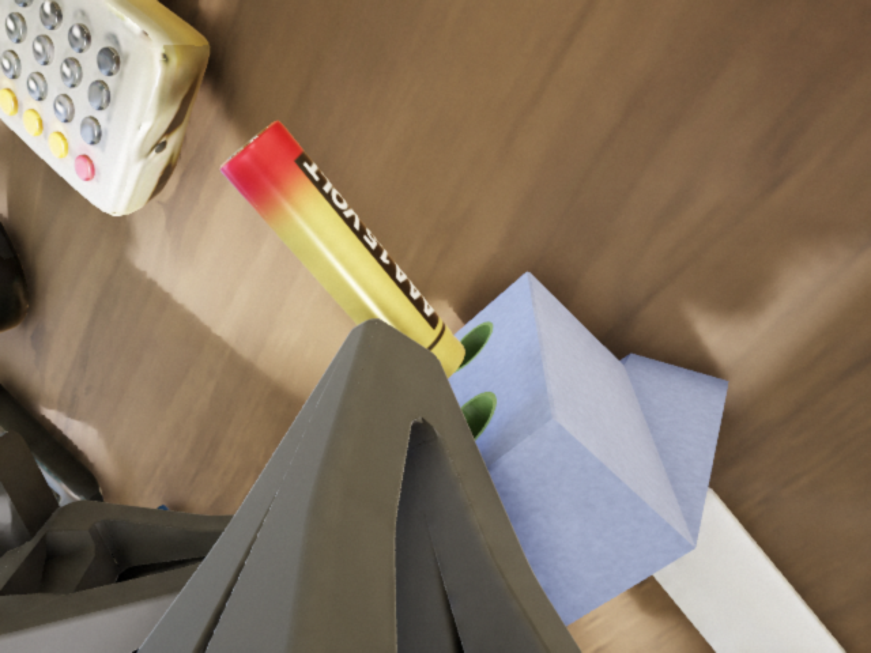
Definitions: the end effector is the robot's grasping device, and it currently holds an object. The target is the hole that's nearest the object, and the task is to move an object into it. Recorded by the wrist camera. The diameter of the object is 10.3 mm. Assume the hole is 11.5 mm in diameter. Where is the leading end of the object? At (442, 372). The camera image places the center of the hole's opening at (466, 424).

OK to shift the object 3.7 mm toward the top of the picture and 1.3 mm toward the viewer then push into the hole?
Not yet. That move goes the wrong way. Swing the object's back end 7 deg toward the bottom of the picture and 8 deg away from the viewer, pivoting on its leading end. Shift the object 3.7 mm toward the bottom of the picture and 1.3 mm toward the viewer. Then push it straight in.

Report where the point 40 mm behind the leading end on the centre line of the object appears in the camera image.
(269, 168)

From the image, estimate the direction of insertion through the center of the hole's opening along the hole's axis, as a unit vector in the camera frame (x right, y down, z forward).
[0.71, 0.65, 0.27]

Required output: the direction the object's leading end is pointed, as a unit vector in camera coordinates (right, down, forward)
[0.59, 0.71, 0.39]

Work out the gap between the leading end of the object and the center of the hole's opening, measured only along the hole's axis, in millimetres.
8.3 mm

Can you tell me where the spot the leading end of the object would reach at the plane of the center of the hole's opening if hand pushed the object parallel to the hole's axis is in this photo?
(479, 404)

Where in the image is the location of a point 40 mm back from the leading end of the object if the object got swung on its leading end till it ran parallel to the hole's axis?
(242, 194)
